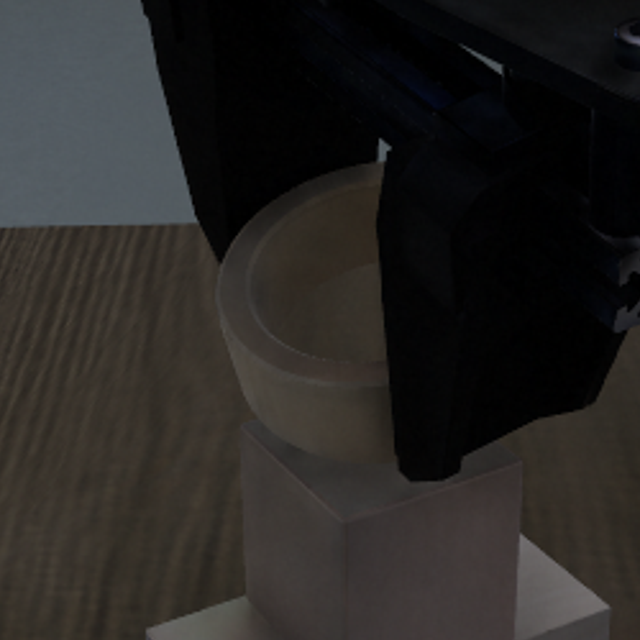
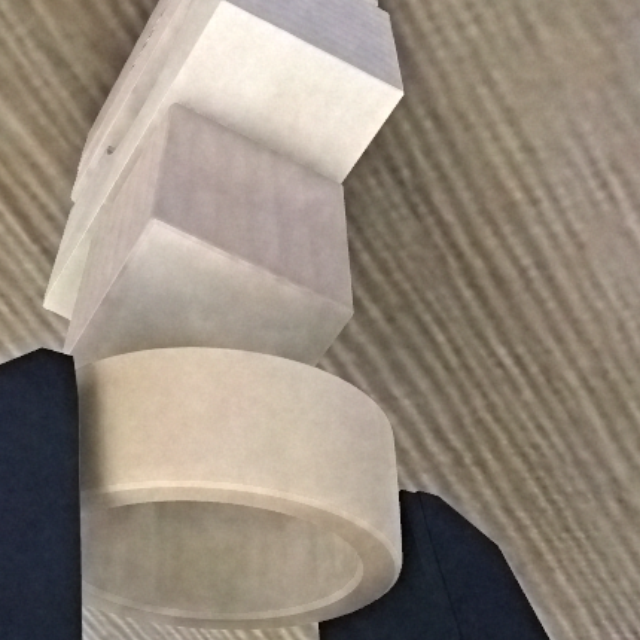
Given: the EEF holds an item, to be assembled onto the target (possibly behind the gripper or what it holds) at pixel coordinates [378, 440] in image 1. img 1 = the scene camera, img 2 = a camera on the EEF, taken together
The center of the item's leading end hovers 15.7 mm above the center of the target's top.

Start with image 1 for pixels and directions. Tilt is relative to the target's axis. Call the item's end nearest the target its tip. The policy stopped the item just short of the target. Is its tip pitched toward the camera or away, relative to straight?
Its tip is pitched away from the camera.
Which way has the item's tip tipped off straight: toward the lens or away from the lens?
Away from the lens, by 18.3°.
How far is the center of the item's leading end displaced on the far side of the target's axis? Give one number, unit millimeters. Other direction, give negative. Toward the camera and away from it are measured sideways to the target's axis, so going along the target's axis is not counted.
-1.2
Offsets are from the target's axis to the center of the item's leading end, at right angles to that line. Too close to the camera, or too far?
Too close.
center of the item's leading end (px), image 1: (391, 343)
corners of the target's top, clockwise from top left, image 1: (235, 422), (409, 369), (528, 459), (342, 521)
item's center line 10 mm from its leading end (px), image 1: (378, 291)
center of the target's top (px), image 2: (202, 346)
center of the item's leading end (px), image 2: (210, 437)
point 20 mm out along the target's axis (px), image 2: (190, 462)
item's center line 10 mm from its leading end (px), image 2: (207, 523)
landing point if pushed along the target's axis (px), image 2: (218, 348)
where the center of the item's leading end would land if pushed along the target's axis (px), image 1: (390, 445)
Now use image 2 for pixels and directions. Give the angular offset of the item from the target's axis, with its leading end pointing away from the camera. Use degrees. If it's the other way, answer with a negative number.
-20.3
